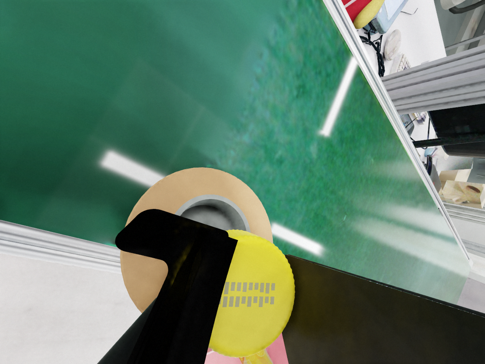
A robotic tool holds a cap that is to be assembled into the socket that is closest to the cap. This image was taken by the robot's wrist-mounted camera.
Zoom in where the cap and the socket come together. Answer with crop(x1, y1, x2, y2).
crop(120, 110, 360, 350)
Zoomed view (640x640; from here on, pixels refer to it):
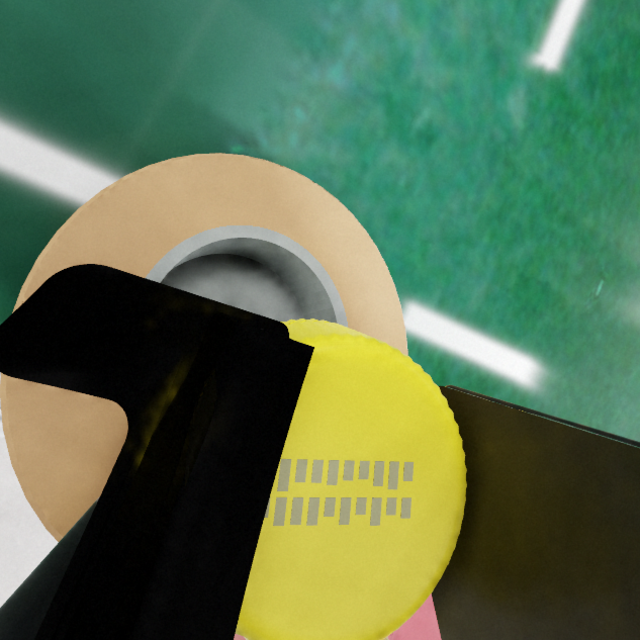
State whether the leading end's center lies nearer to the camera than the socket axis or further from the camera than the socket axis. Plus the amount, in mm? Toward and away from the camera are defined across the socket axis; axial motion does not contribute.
5.3 mm further
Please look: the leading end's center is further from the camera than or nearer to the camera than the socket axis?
Further
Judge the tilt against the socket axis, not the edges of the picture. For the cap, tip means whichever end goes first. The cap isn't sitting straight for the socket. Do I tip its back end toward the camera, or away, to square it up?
Away
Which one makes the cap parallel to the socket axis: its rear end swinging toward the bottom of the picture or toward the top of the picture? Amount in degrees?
12° up
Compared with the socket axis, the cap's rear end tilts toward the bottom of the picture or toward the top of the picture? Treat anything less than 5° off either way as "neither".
Down
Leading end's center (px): (301, 432)
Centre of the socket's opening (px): (250, 338)
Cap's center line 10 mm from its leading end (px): (318, 458)
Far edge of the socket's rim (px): (339, 340)
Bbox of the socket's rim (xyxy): [139, 237, 339, 458]
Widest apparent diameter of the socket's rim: 221 px
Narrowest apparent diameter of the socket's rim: 199 px
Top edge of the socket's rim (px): (253, 238)
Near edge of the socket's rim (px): (139, 336)
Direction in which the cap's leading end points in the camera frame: [-0.26, 0.18, 0.95]
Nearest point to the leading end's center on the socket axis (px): (269, 334)
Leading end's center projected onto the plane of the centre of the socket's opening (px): (279, 428)
